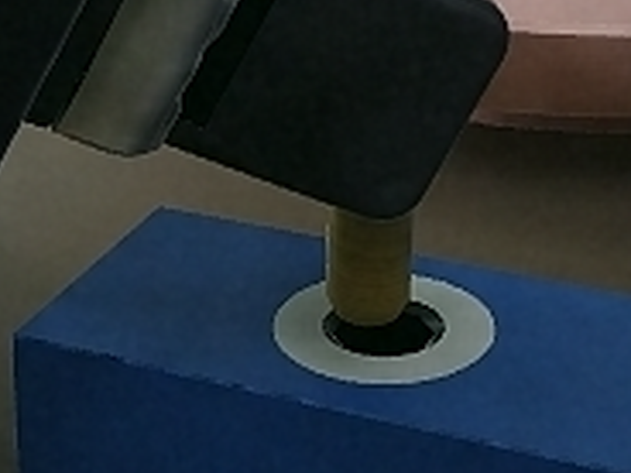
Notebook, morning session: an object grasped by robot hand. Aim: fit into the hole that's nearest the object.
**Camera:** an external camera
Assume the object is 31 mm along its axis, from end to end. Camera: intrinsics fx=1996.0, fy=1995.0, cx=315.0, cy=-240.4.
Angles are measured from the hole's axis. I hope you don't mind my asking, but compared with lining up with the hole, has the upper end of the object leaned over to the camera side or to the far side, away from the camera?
Camera side
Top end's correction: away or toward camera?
away
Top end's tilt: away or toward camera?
toward
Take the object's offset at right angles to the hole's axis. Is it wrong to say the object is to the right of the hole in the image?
Yes
